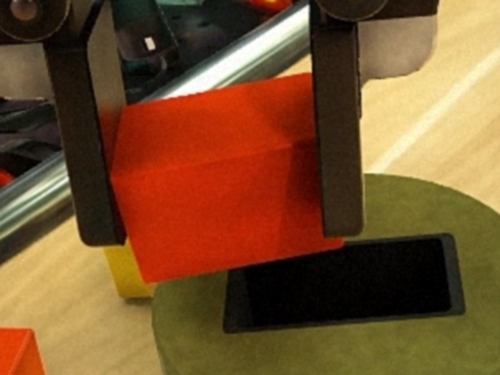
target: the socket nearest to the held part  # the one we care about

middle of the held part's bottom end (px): (239, 226)
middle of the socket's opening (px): (342, 281)
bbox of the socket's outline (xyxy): [236, 237, 454, 328]
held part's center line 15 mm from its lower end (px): (227, 174)
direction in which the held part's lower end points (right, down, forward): [0.13, 0.73, 0.67]
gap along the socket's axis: 11.6 mm
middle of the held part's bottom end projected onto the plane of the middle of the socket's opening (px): (247, 277)

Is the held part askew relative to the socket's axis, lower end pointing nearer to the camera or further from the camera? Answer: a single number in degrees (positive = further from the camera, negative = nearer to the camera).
17.0

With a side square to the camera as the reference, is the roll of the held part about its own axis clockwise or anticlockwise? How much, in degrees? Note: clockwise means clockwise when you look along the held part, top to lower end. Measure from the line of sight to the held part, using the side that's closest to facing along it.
4.0° clockwise

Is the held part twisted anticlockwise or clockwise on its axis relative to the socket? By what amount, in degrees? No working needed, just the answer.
7.2° anticlockwise

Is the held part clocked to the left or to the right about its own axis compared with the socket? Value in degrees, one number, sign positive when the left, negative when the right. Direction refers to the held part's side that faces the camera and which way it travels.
-7.2

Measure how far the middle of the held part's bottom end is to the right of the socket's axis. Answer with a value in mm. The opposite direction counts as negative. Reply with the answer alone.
-17.3

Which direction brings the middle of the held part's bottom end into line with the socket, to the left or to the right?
right

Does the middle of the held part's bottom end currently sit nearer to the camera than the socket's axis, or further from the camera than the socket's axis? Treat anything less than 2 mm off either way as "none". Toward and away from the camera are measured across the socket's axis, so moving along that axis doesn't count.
further

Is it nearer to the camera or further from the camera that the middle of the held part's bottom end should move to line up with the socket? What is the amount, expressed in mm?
5.3 mm nearer

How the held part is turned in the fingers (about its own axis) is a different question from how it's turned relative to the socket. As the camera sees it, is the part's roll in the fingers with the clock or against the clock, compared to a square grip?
against the clock

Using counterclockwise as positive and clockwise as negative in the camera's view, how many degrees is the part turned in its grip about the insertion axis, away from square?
+8.6°
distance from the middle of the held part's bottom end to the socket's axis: 18.1 mm
